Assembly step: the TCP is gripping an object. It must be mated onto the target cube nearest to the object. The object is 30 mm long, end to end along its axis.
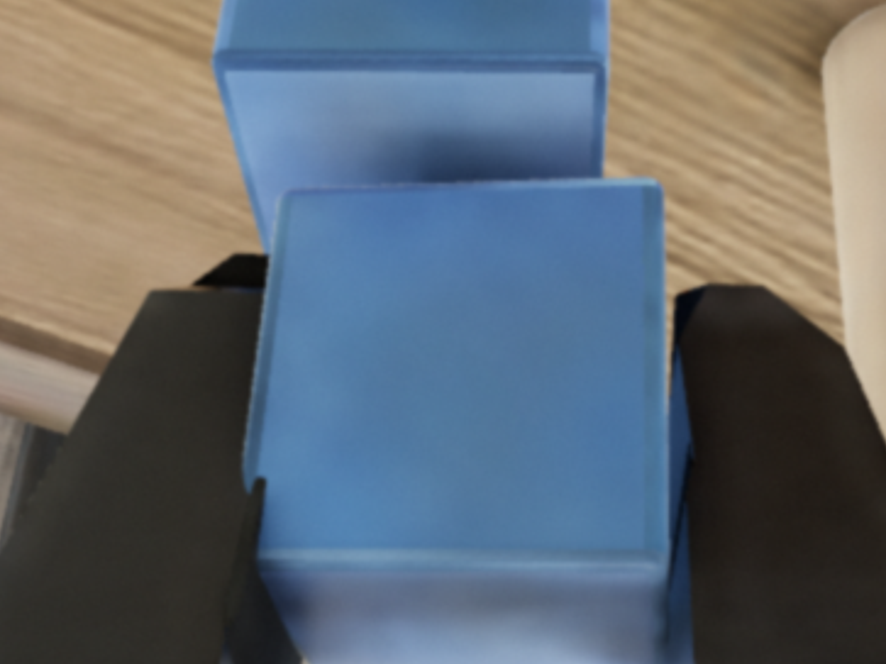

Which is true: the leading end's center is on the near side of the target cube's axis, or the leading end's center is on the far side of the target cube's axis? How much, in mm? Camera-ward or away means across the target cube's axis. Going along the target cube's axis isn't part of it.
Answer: far side, 5 mm
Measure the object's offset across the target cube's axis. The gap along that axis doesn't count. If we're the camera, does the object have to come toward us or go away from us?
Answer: toward us
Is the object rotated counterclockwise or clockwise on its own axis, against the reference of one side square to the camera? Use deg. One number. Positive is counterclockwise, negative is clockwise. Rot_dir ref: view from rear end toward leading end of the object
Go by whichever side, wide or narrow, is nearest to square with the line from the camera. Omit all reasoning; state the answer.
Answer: 8.0
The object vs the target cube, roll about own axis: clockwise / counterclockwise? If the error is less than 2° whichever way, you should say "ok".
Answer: counterclockwise
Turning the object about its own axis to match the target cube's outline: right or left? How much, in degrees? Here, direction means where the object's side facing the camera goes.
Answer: right, 4.6°
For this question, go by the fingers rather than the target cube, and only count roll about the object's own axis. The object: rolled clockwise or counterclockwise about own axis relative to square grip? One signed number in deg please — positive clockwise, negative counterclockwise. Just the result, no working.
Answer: -5.5
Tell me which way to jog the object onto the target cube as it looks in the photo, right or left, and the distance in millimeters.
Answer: Left, 6 millimeters
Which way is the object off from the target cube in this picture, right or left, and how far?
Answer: Right, 6 mm
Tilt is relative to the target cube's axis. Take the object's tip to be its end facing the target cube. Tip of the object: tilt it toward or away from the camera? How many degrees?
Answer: Away, 3.8°
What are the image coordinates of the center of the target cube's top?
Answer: [420, 183]
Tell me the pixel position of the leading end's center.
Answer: [487, 279]
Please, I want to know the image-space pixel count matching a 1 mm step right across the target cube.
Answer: 12.3
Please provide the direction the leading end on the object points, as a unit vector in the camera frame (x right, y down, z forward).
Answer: [0.05, -0.89, 0.45]
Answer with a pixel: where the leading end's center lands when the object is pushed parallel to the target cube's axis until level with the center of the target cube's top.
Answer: [490, 226]
